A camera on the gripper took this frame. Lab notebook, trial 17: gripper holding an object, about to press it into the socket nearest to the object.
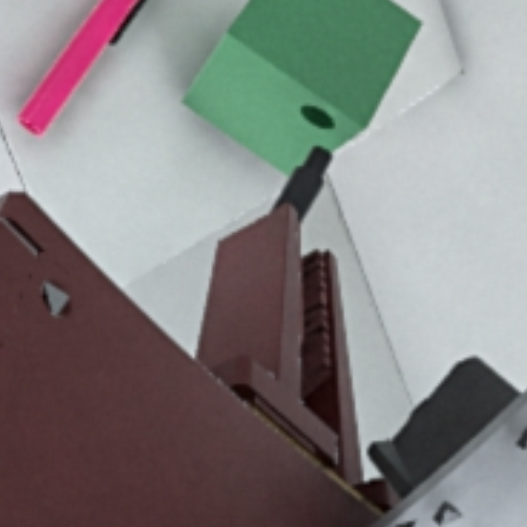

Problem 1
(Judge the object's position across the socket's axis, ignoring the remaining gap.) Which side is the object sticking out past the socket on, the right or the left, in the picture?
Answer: right
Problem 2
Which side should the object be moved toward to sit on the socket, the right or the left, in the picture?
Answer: left
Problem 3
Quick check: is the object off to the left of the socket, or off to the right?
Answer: It's off to the right.
